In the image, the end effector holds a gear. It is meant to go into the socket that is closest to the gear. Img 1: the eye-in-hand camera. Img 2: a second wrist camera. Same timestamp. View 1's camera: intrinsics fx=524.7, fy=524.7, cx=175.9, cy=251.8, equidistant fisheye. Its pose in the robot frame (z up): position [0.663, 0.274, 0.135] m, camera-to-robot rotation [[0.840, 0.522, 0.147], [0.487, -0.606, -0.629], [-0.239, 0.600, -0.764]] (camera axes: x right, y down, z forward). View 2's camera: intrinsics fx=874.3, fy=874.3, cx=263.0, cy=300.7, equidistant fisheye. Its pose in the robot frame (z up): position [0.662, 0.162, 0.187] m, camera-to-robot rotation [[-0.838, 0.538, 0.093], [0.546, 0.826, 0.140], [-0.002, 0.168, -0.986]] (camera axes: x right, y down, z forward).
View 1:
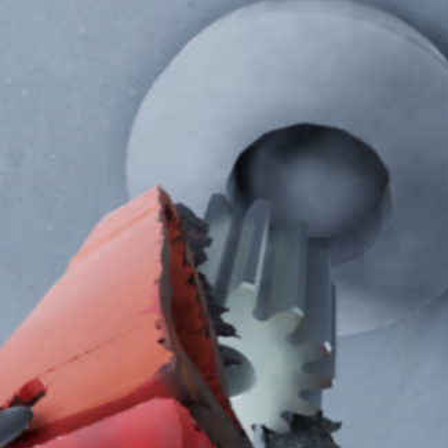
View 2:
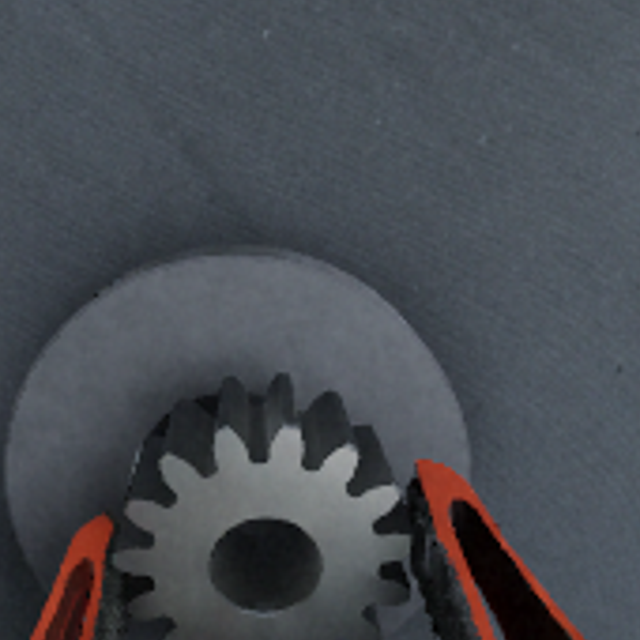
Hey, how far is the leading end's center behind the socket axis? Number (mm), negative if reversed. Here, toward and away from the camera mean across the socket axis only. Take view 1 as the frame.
1.2

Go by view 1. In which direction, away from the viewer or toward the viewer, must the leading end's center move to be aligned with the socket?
toward

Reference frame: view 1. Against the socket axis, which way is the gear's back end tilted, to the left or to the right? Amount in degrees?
right, 1°

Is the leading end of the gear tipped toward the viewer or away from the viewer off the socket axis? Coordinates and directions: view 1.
away
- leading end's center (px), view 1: (232, 281)
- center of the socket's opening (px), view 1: (309, 202)
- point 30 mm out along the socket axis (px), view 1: (304, 277)
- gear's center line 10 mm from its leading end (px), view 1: (225, 314)
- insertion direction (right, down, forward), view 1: [0.24, -0.60, 0.76]
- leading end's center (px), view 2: (262, 495)
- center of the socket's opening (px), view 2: (235, 494)
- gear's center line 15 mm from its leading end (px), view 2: (264, 535)
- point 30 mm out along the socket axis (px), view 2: (229, 558)
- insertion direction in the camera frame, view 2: [0.00, -0.17, 0.99]
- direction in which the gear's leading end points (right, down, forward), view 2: [-0.02, -0.19, 0.98]
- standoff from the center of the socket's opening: 33.7 mm
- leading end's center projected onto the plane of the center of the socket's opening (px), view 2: (263, 431)
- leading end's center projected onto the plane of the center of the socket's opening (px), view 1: (252, 197)

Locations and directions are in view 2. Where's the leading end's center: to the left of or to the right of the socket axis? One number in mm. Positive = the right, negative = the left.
5.0

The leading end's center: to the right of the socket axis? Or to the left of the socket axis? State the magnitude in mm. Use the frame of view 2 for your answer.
right, 5.0 mm
